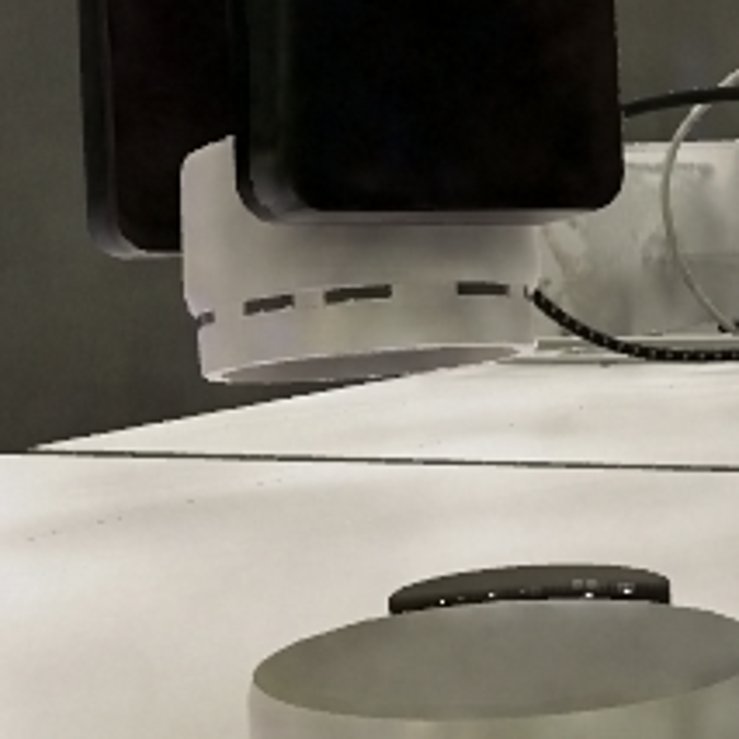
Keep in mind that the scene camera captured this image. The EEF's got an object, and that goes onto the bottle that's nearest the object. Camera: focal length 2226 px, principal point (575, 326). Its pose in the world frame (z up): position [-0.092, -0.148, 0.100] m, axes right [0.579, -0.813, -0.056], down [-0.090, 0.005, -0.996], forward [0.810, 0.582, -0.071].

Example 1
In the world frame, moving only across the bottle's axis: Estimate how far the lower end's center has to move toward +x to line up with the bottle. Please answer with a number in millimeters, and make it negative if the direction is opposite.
+10

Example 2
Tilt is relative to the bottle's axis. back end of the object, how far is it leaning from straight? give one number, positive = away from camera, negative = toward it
+9°

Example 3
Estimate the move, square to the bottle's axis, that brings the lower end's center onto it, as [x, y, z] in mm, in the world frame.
[9.5, -4.0, 0.0]

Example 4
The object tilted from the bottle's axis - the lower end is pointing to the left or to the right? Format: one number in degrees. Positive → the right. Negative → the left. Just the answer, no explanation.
+1

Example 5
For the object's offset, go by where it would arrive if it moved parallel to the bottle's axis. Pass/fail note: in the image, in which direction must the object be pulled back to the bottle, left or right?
Right

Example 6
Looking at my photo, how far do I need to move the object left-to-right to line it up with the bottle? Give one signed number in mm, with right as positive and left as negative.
+9 mm

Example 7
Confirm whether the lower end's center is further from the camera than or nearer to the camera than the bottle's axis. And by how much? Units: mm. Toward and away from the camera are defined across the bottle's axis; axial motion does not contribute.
5 mm nearer

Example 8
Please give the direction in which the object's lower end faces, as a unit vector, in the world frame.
[-0.11, -0.12, -0.99]

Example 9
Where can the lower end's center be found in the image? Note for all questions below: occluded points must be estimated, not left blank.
(371, 364)

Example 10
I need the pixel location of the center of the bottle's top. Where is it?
(529, 589)

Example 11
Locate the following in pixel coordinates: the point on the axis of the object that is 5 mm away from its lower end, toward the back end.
(364, 284)

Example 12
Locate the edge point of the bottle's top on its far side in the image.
(523, 565)

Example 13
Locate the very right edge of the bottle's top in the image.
(671, 580)

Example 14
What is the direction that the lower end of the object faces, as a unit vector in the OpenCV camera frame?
[0.09, 0.99, -0.09]

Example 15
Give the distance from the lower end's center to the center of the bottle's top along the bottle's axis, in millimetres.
16

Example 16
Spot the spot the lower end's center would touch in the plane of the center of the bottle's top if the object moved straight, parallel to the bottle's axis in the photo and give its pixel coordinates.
(386, 614)

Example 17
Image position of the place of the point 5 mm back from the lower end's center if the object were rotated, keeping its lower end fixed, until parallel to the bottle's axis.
(365, 284)
